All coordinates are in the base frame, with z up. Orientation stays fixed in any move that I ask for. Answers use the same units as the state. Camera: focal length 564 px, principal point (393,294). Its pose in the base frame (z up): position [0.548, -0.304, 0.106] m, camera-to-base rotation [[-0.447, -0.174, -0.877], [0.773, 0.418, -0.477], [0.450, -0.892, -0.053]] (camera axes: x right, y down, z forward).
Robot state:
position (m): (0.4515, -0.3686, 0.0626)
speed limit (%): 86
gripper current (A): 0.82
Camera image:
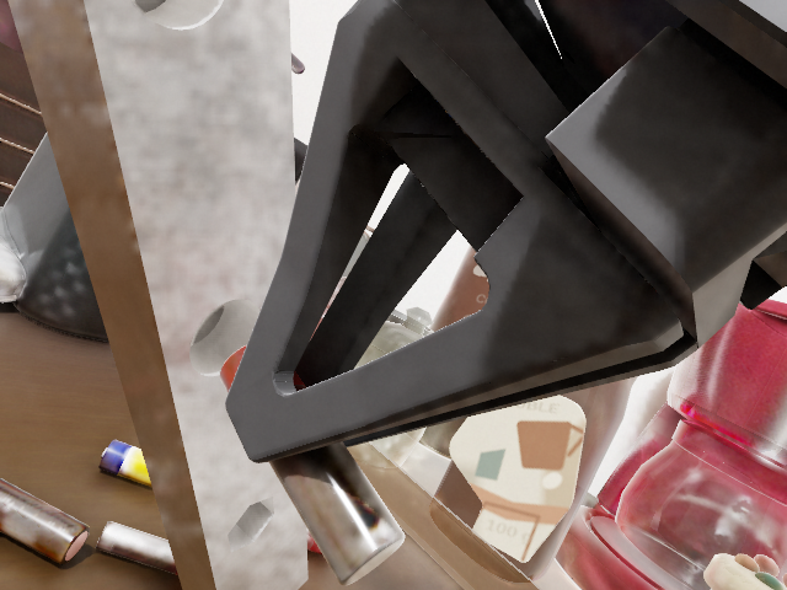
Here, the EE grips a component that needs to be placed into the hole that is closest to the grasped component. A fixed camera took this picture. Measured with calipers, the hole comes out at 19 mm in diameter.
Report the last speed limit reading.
86%

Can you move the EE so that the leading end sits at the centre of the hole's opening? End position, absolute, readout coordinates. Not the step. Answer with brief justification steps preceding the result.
Now at (0.4515, -0.3686, 0.0626)
Move by (0.0019, -0.0056, 0.0017)
x: 0.4515 + 0.0019 = 0.4534
y: -0.3686 - 0.0056 = -0.3742
z: 0.0626 + 0.0017 = 0.0643
Answer: (0.4534, -0.3742, 0.0643)
